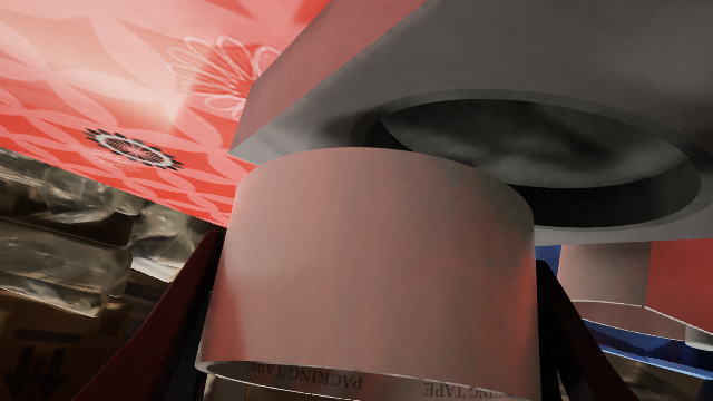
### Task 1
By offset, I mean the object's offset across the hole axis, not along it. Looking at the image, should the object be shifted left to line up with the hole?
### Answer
No

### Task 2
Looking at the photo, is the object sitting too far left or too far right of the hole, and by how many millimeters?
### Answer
Too far left, 33.5 mm

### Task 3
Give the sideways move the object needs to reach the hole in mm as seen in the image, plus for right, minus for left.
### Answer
+33.5 mm

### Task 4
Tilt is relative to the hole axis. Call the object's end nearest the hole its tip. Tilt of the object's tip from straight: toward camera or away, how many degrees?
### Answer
Away, 9.0°

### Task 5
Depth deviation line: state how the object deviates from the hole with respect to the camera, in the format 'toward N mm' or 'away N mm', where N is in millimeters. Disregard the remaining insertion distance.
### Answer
away 3.2 mm

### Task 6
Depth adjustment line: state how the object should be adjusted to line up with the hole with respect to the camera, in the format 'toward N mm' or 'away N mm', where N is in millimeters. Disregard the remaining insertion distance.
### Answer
toward 3.2 mm

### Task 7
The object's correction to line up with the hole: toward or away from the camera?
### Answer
Toward

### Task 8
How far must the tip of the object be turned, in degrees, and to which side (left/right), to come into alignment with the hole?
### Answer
8.5 degrees, right
